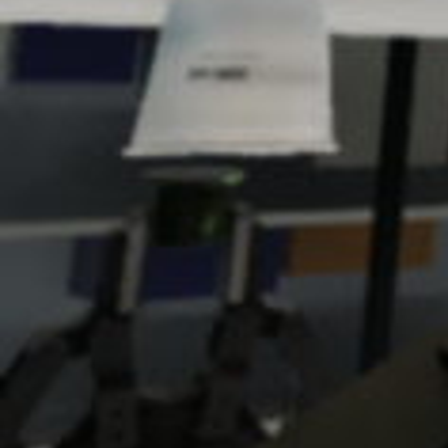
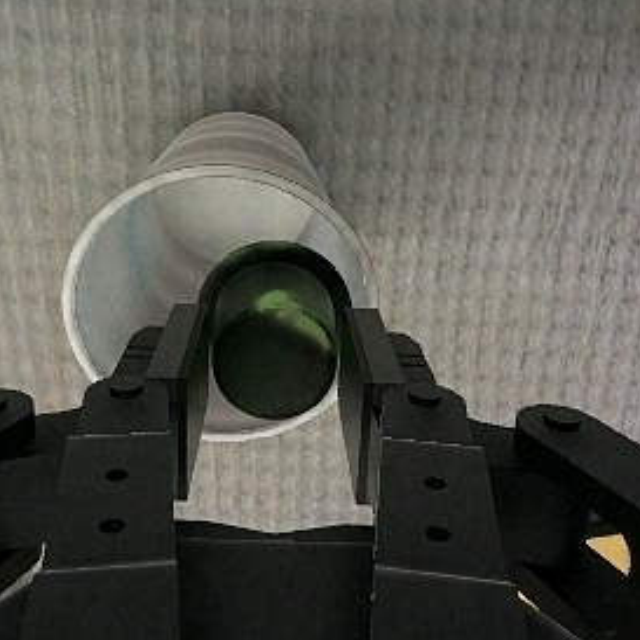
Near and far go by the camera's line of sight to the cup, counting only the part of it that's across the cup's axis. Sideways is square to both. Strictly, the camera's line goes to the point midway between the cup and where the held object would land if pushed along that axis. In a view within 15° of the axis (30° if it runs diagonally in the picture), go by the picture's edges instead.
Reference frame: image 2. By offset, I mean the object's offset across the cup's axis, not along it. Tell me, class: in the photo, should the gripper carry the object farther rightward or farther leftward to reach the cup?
It should carry it farther leftward.
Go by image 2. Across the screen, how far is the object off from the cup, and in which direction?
12.1 mm to the right
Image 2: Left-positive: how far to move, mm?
12.1 mm
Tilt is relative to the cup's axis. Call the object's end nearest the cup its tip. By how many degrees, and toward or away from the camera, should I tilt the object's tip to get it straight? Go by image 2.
10 degrees, toward the camera.
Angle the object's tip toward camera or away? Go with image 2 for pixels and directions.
toward
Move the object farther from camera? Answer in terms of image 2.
Yes
